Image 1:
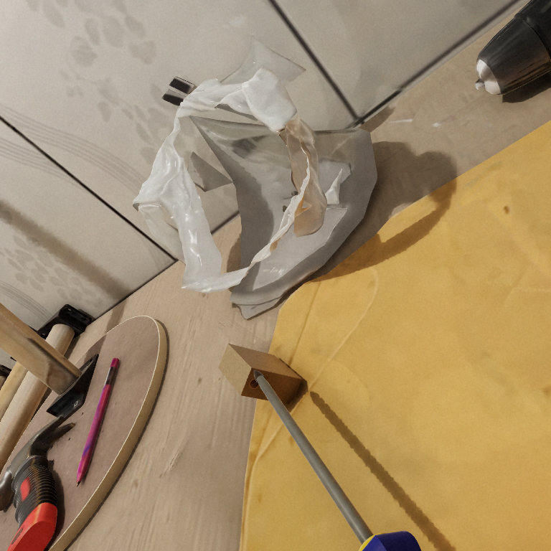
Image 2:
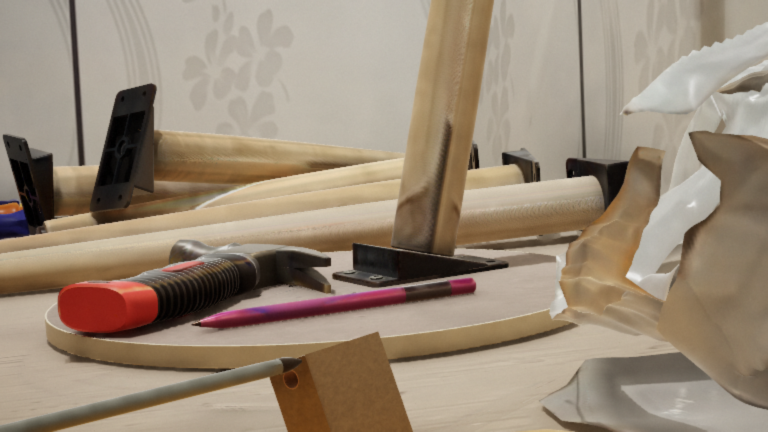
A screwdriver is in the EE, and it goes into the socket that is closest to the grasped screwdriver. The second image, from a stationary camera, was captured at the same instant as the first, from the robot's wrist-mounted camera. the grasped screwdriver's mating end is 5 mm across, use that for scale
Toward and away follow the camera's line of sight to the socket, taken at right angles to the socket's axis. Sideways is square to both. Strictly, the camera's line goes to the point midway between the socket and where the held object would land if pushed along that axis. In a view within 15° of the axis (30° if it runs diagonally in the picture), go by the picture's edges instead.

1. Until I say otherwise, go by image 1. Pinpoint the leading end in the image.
(254, 370)
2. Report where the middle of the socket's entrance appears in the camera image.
(254, 383)
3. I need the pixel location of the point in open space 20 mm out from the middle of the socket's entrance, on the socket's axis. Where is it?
(269, 400)
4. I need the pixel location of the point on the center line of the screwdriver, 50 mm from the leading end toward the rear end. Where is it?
(289, 422)
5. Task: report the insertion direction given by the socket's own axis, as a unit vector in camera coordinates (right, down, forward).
[-0.44, -0.21, 0.87]
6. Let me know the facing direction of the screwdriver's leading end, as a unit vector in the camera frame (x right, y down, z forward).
[-0.36, -0.28, 0.89]
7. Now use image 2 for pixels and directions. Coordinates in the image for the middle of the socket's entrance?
(290, 379)
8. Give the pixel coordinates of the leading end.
(300, 361)
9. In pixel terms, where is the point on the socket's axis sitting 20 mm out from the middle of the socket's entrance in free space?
(249, 393)
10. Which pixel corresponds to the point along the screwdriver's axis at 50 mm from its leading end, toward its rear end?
(179, 390)
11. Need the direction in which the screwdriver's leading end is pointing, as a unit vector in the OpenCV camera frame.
[0.66, -0.10, 0.74]
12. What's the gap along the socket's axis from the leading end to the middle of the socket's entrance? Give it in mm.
2 mm
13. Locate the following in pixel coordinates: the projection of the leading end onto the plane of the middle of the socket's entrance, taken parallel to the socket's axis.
(305, 359)
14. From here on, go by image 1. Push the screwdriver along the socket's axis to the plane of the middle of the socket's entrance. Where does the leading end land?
(253, 369)
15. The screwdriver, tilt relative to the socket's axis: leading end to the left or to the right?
Right
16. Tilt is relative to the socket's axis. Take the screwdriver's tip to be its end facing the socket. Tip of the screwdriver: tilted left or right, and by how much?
Right by 6°
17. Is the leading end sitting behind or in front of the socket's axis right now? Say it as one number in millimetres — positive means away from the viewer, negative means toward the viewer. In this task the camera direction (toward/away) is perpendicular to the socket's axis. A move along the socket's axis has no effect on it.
-8
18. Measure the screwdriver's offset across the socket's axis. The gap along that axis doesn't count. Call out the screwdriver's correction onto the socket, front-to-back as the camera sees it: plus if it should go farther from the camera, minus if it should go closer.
+8 mm
